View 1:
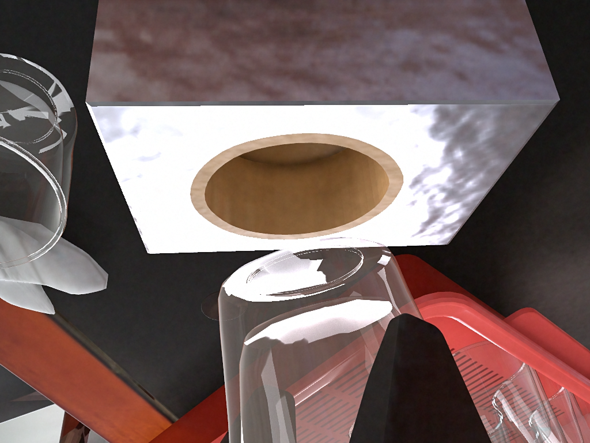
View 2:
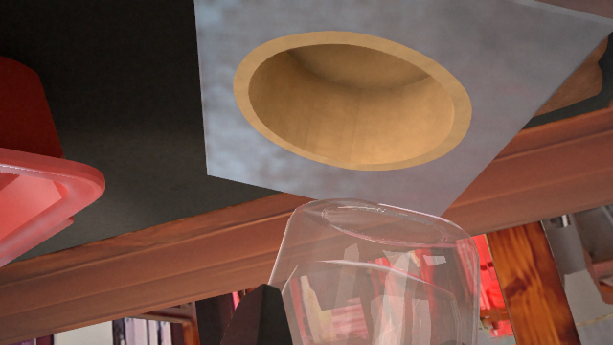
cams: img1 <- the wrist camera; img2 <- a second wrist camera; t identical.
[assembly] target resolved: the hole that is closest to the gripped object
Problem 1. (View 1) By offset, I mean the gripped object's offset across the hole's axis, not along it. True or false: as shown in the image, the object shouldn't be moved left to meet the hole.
False
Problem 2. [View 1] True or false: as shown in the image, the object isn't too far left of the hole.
True
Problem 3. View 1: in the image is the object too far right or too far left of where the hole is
too far right
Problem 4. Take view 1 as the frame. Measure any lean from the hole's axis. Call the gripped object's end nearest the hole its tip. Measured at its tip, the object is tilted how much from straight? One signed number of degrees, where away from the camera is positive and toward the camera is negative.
-1.8°
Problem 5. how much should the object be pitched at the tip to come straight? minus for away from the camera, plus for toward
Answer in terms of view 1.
-1.8°
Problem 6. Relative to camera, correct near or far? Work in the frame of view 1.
Far
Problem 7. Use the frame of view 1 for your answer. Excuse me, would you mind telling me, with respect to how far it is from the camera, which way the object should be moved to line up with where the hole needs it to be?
Farther from the camera
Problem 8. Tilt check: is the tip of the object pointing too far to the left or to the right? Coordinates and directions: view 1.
left
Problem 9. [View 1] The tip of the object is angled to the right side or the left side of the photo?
It is angled to the left side.
